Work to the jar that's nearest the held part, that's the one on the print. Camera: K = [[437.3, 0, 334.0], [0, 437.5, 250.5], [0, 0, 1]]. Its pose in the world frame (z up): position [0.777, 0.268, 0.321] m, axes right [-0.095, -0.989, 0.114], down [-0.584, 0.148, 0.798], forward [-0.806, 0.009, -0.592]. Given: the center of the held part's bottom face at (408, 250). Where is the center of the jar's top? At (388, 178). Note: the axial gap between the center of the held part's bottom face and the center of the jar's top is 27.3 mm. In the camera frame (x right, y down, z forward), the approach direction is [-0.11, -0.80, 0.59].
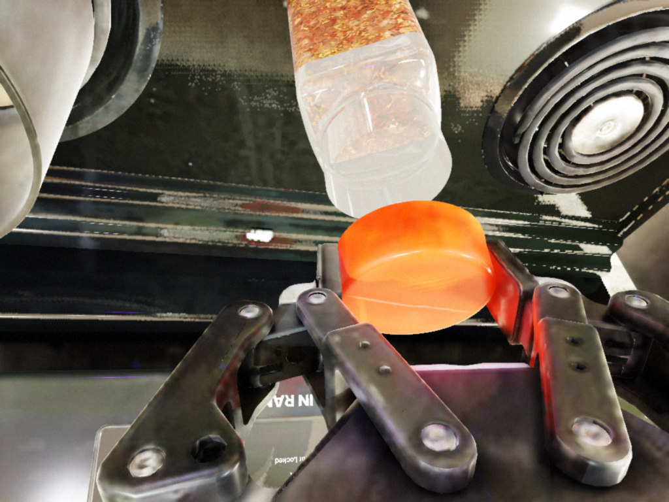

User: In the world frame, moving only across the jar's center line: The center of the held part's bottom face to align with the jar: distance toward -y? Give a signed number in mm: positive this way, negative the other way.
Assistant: -2.3
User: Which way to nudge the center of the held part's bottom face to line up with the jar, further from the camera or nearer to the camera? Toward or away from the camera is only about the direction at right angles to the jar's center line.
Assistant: Nearer
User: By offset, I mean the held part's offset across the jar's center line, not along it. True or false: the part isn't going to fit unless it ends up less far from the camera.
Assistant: True
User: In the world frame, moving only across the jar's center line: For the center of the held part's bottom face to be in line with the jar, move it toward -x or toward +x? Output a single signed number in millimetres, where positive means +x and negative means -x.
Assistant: +11.8
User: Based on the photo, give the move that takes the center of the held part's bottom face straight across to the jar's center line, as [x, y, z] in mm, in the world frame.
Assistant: [11.8, 2.3, 0.0]
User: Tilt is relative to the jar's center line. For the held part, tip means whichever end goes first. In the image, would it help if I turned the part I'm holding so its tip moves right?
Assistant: No
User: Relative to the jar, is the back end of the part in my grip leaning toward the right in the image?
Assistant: No
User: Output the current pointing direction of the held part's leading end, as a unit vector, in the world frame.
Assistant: [-0.02, -0.08, -1.00]
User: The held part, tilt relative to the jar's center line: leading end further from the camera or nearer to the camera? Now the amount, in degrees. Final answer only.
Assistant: Further, 2°
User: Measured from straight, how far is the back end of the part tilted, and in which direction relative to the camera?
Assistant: 2°, toward the camera
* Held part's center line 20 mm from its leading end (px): (415, 295)
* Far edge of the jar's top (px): (399, 217)
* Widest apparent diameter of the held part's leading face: 149 px
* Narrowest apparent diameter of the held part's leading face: 88 px
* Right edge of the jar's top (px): (452, 160)
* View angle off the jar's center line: 46°
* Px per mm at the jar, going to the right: 2.6
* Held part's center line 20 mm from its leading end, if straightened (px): (420, 295)
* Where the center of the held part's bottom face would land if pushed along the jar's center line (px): (394, 198)
